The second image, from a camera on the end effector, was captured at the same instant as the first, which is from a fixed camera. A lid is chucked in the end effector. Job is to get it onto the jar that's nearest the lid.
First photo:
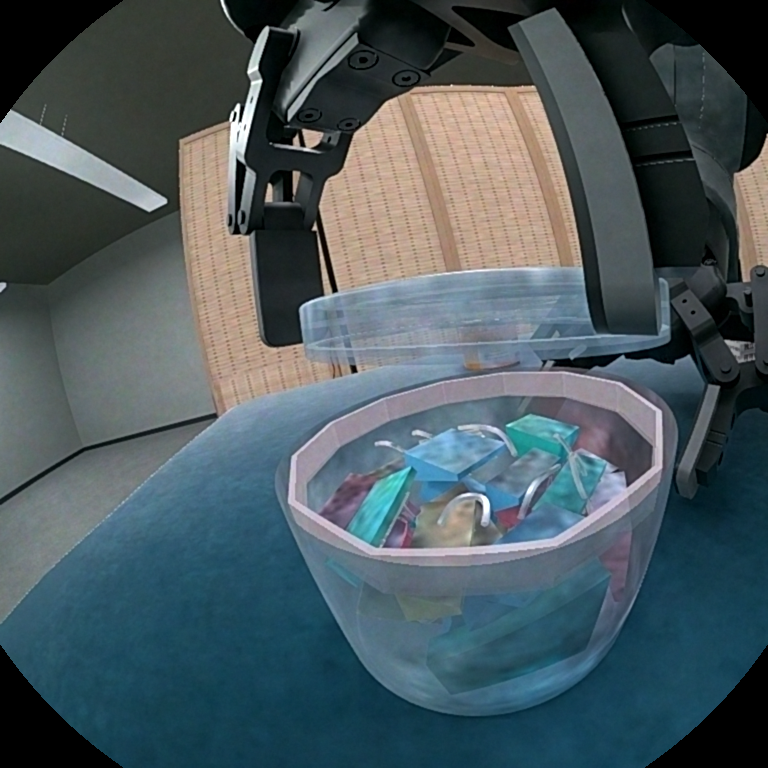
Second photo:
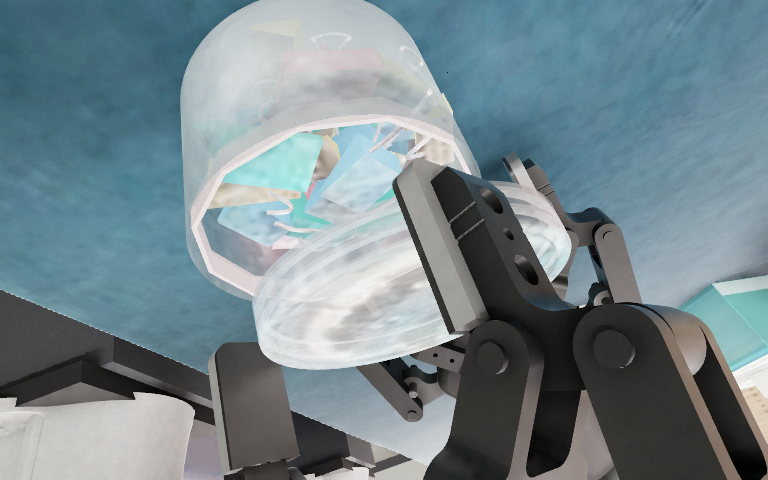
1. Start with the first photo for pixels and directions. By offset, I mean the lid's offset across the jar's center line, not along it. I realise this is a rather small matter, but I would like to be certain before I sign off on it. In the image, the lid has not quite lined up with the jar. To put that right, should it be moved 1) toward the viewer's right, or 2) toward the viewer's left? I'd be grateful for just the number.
2

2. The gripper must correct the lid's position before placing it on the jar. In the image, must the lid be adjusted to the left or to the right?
To the left

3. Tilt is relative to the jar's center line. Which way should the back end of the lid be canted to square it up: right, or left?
It should be canted left.

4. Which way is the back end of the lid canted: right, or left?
It's canted right.

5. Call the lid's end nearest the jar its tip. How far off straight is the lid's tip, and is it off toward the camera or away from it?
2°, toward the camera

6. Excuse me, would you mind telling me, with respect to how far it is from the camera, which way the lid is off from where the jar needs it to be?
Too far from the camera

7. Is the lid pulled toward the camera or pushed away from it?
pushed
